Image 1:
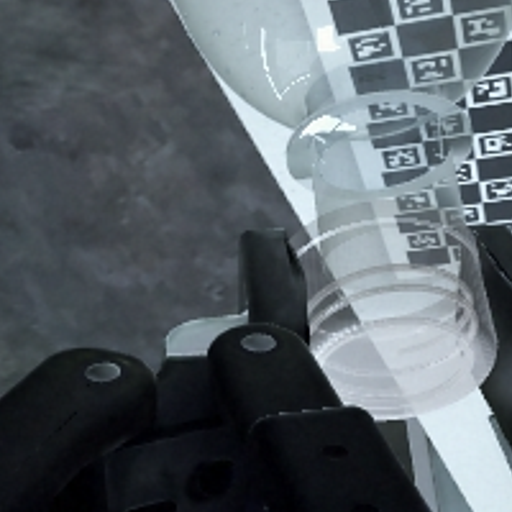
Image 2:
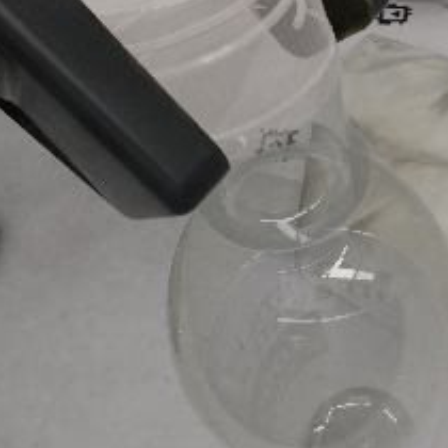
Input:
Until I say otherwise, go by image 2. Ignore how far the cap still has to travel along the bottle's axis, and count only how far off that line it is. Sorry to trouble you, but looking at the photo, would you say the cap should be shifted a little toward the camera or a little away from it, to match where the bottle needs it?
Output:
away

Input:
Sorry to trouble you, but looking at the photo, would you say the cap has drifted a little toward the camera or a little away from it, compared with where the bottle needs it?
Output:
toward

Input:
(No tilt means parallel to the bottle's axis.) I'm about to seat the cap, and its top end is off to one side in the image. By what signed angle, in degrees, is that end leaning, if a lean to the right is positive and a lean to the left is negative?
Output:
-8°

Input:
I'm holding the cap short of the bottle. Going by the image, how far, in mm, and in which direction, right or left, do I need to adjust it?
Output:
4 mm, right

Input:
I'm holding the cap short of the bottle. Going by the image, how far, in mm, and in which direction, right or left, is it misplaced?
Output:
4 mm, left

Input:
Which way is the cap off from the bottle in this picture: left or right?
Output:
left

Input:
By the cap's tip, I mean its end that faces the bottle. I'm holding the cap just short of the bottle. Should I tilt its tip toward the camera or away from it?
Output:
Away from the camera.
